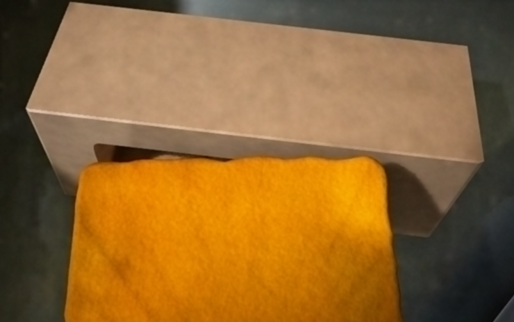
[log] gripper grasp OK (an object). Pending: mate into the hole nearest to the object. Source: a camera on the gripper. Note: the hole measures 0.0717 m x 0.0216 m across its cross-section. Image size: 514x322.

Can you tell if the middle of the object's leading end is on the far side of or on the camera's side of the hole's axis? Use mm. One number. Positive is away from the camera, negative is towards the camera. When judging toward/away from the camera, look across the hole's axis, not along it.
-22.7
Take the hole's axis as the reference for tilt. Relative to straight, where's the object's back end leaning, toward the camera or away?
It's leaning away from the camera.
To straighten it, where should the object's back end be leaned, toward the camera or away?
It should be leaned toward the camera.
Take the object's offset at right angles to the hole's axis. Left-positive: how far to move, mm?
2.5 mm
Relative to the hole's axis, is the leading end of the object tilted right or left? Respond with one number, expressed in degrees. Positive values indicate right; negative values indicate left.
-9
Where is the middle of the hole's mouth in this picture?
(222, 178)
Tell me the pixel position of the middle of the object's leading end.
(233, 168)
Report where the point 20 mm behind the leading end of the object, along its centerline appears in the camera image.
(234, 250)
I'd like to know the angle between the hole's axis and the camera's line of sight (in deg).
59
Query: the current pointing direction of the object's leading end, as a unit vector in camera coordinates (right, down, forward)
[-0.03, -0.93, 0.36]
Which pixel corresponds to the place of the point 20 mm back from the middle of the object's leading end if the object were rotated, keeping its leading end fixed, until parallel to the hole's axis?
(222, 243)
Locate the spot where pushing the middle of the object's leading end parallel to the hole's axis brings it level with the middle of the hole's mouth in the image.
(238, 133)
